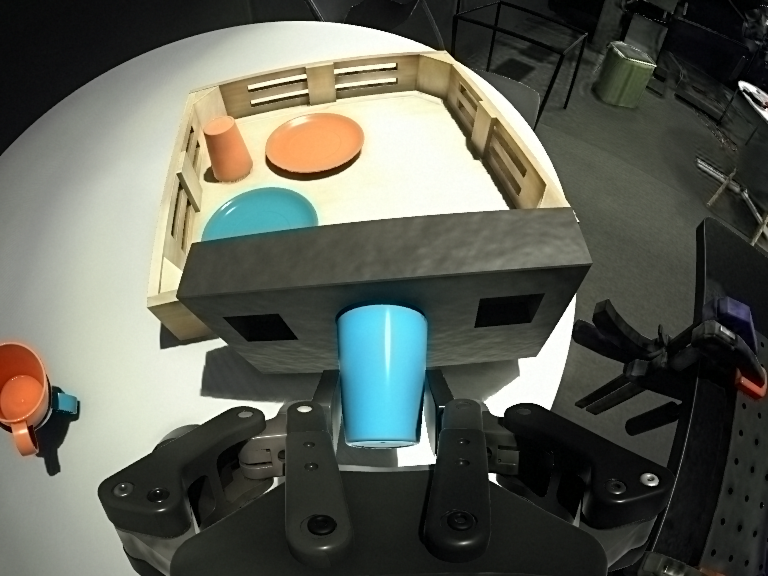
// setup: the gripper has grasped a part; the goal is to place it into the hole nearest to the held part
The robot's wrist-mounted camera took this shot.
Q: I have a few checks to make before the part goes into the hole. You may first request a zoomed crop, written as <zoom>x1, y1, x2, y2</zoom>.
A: <zoom>230, 240, 450, 460</zoom>
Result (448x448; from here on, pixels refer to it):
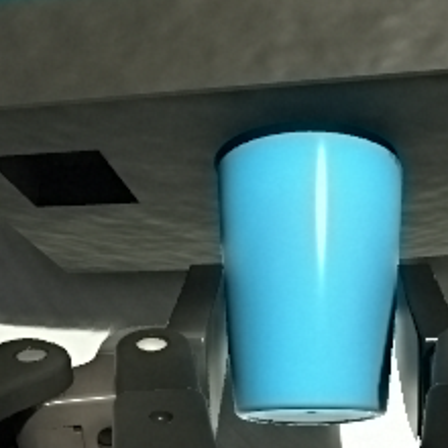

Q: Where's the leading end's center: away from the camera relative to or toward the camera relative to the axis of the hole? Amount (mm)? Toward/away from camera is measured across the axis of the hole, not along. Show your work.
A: Leading end at (309, 173), hole at (306, 166)
Gap along the axis ≈ 2.9 mm
Pushed straight in, it lands at (309, 161)
Its miss has a component of 4.6 px toward the camera
Scale that way ≈ 1.97 px/mm
Offset = 4.6 / 1.97 = 2.3 mm
Answer: 2.3 mm toward

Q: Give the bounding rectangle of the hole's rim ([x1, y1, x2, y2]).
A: [214, 121, 398, 203]

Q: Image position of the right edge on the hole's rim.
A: (398, 164)

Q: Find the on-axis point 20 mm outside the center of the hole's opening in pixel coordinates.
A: (307, 249)

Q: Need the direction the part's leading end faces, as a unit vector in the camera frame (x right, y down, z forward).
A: [-0.01, -0.86, 0.51]

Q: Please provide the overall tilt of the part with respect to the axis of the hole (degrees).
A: 1
